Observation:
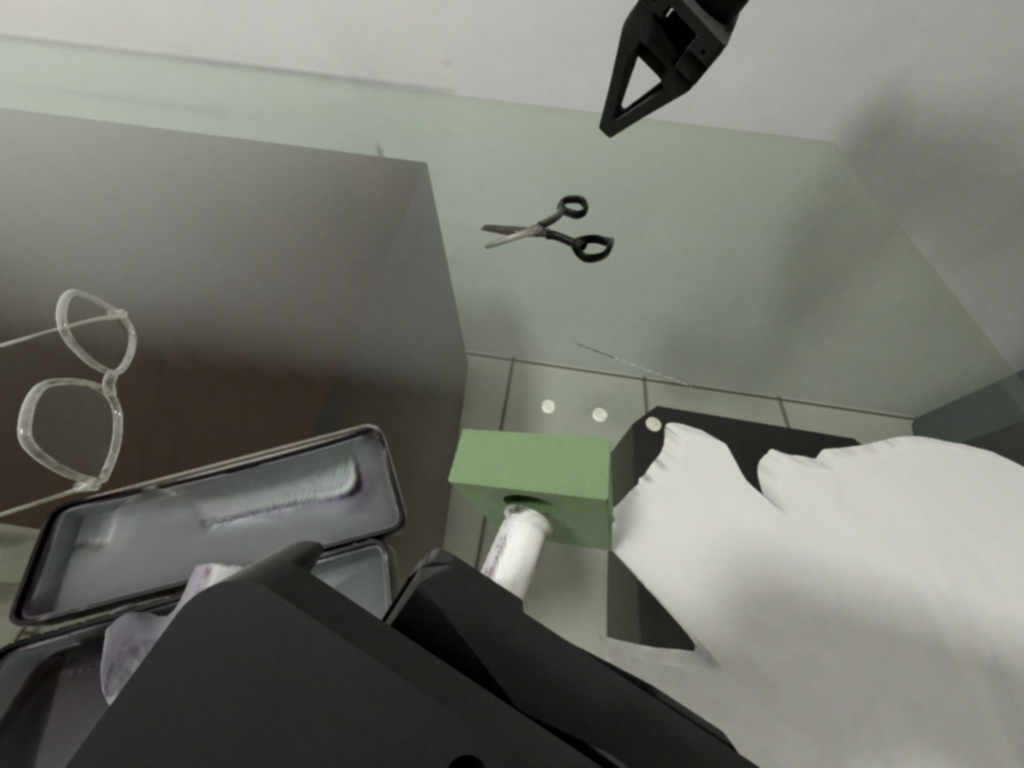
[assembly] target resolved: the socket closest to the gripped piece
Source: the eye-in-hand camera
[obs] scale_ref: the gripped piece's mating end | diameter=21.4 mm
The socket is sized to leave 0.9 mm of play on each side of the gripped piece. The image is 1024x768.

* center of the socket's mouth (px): (529, 504)
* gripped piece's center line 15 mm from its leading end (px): (516, 551)
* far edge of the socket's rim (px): (528, 511)
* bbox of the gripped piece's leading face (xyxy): [506, 503, 554, 529]
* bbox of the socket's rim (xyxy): [503, 494, 557, 512]
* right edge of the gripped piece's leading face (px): (554, 527)
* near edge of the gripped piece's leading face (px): (531, 508)
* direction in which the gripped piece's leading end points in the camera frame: [0.40, -0.73, 0.55]
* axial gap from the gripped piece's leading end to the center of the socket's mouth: 5 mm
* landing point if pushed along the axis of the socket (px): (531, 505)

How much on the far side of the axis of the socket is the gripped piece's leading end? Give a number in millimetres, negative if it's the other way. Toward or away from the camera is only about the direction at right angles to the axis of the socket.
1

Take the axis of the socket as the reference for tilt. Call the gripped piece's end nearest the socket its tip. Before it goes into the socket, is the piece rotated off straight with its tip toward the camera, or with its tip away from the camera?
It's rotated with its tip away from the camera.

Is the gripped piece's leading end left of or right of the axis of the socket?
right
